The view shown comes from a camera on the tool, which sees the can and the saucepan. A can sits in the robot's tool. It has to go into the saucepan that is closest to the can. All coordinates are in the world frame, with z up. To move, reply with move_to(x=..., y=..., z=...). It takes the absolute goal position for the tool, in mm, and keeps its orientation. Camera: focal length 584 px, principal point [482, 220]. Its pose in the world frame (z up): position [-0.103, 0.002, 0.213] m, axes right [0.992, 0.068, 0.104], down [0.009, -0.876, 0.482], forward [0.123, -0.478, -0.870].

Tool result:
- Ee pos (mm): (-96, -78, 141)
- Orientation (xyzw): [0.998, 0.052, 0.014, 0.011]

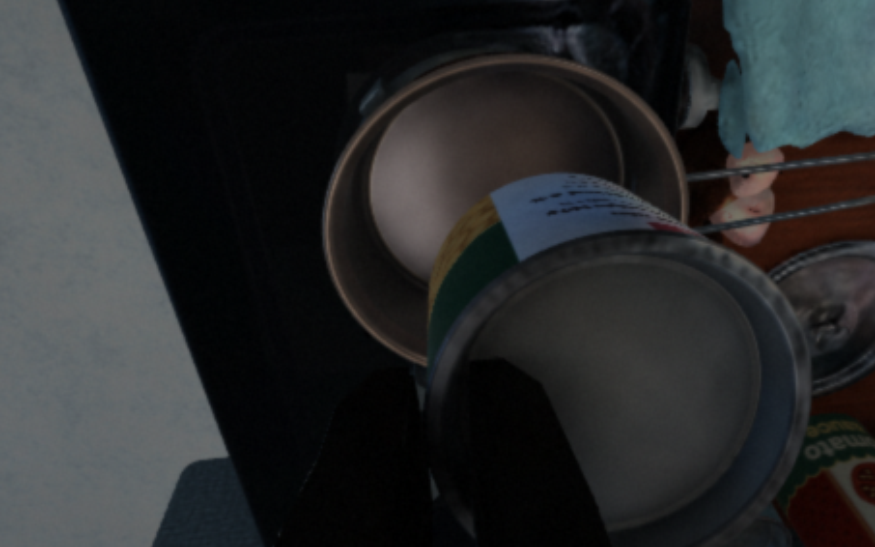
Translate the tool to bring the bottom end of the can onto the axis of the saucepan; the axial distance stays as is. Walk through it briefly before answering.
Now at (-96, -78, 141)
Move by (-12, 11, 0)
x: -96 - 12 = -108
y: -78 + 11 = -67
z: 141 + 0 = 141
So: move_to(x=-108, y=-67, z=141)
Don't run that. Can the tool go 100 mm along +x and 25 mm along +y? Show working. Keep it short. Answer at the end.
Now at (-96, -78, 141)
Move by (100, 25, 0)
x: -96 + 100 = 4
y: -78 + 25 = -53
z: 141 + 0 = 141
So: move_to(x=4, y=-53, z=141)
